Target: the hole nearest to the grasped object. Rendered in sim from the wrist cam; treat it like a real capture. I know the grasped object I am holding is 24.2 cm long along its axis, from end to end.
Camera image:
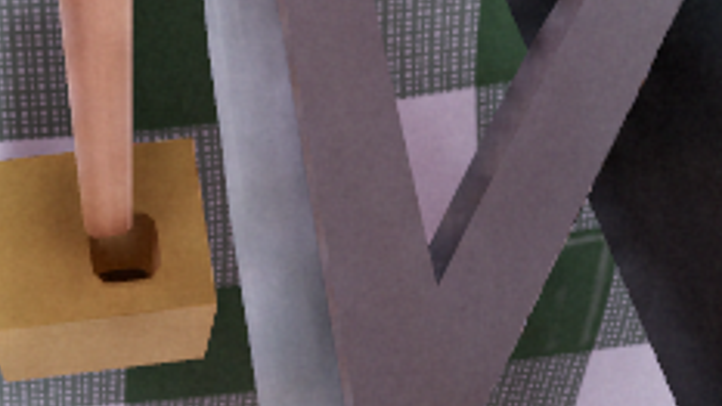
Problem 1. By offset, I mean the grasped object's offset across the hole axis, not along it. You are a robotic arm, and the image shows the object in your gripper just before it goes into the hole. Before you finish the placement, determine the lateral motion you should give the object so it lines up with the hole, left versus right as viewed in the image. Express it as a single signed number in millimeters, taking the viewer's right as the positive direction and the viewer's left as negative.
+2.2 mm
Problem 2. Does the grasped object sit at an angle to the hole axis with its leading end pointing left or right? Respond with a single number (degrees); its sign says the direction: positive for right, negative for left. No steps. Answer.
0
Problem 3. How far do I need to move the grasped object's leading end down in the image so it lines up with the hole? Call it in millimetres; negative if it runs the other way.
3.5
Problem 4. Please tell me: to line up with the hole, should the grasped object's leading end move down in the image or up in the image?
Down
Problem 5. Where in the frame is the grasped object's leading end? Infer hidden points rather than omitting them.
(106,214)
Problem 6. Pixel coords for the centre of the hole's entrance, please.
(124,247)
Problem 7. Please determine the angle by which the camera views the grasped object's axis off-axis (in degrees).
14
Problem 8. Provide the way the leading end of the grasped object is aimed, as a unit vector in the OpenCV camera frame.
[0.02, 0.37, 0.93]
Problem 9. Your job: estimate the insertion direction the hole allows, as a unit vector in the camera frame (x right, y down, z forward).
[0.01, 0.37, 0.93]
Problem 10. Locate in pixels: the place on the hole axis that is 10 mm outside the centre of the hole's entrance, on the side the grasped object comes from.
(124,228)
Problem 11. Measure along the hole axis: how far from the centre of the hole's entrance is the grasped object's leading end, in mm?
Can't tell exactly from nearly end-on: about 0 to 23 mm. A side view would help.
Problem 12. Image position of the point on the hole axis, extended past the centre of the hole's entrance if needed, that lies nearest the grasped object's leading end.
(124,241)
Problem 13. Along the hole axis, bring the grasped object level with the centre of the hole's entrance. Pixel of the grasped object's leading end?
(107,220)
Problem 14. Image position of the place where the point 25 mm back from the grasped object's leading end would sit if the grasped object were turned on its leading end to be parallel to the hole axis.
(104,159)
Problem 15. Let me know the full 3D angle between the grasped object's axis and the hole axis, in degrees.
0
